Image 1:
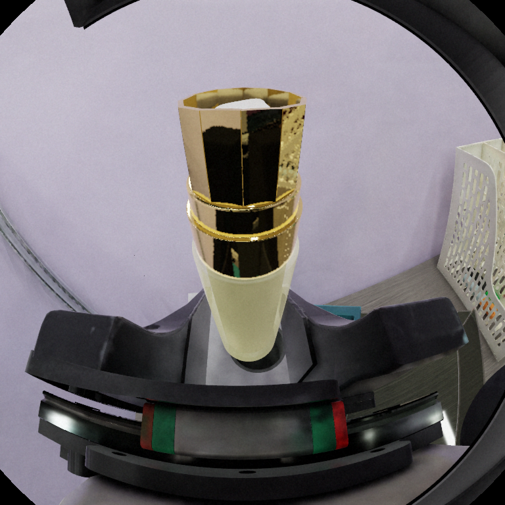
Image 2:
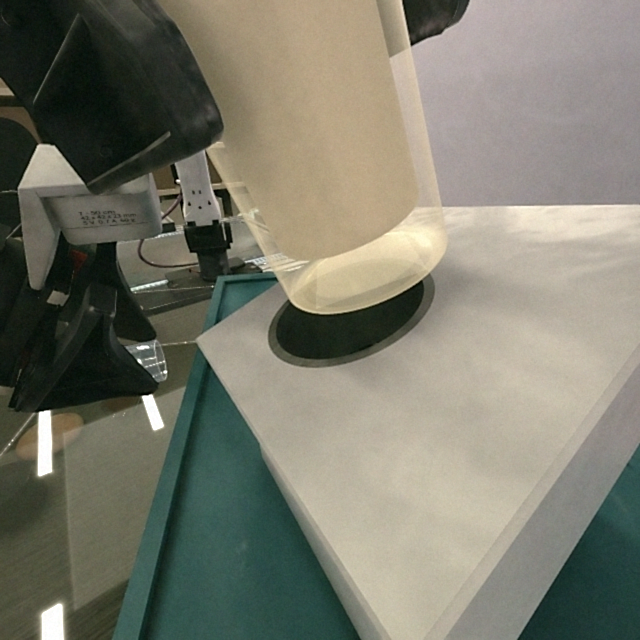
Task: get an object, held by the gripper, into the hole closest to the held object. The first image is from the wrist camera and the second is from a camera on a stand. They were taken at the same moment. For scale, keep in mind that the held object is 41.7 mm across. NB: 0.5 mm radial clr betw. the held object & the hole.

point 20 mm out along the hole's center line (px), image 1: (257, 336)
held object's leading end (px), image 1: (248, 336)
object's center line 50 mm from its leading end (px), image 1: (247, 309)
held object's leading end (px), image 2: (362, 265)
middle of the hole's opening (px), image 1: (257, 344)
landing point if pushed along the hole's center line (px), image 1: (248, 340)
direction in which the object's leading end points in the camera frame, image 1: [0.00, 0.65, 0.76]

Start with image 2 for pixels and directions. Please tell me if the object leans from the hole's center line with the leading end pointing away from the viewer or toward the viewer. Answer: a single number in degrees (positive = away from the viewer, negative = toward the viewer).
0
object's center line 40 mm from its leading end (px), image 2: (295, 87)
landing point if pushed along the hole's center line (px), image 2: (372, 294)

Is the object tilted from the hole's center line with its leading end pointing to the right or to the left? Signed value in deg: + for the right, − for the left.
1
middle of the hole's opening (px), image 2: (344, 303)

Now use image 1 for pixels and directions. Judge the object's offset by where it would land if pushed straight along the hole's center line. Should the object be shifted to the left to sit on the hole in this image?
No

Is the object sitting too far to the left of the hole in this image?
Yes
